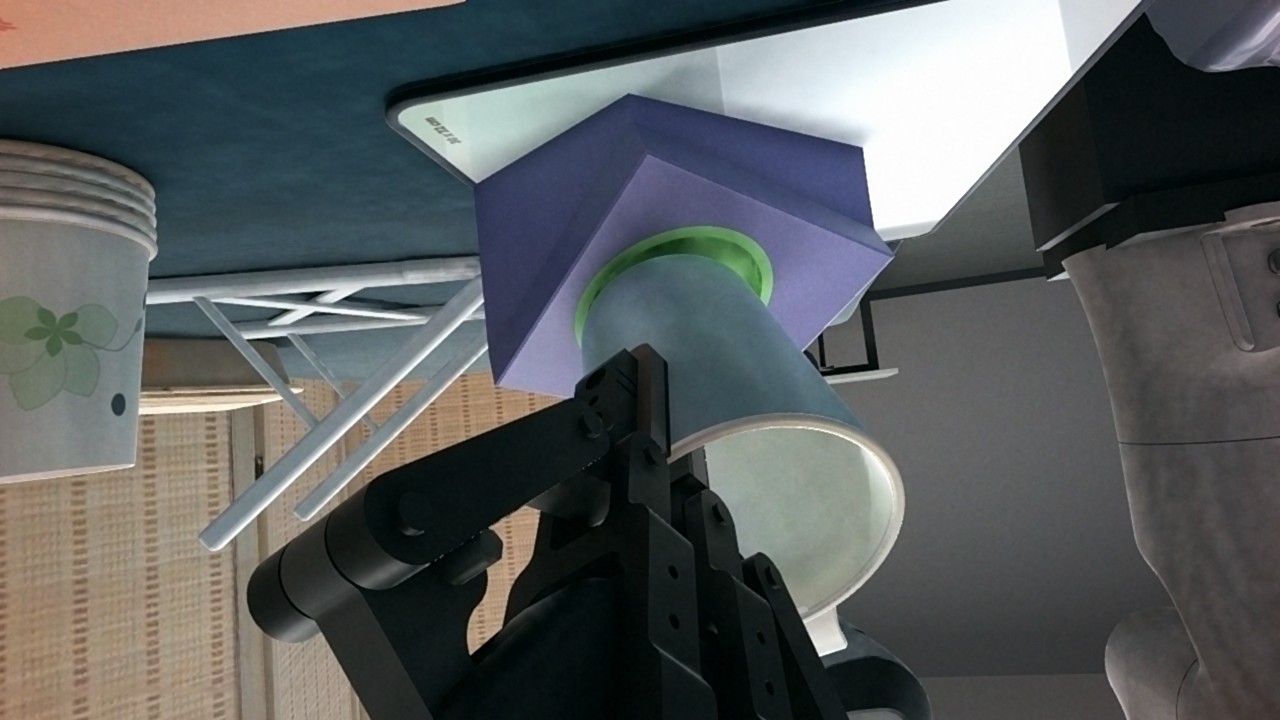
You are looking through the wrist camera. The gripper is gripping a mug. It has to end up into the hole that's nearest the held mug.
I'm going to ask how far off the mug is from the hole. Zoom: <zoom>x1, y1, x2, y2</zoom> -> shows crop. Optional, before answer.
<zoom>300, 40, 980, 720</zoom>
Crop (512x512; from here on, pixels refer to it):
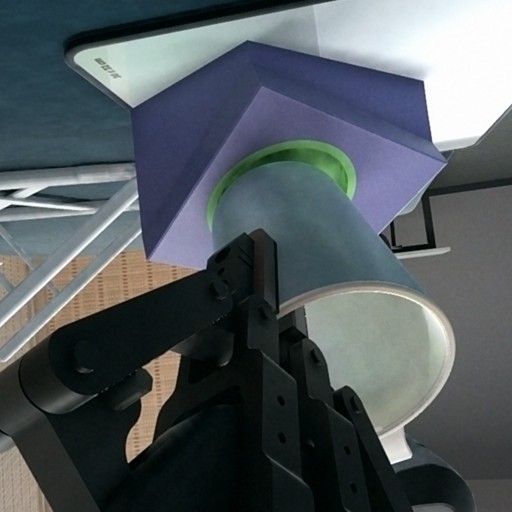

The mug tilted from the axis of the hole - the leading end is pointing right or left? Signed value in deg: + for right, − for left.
+1

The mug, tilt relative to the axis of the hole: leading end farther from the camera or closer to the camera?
Farther

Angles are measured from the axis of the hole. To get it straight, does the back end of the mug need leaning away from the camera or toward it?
Away from the camera
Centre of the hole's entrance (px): (283, 203)
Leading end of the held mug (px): (279, 222)
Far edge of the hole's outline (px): (299, 241)
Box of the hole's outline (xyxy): [215, 148, 348, 249]
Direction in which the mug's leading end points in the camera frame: [-0.16, -0.54, 0.82]
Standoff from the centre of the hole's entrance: 10.2 mm
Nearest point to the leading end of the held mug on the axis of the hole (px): (289, 217)
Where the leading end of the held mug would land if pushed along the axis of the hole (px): (273, 207)
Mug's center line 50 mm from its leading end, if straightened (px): (315, 306)
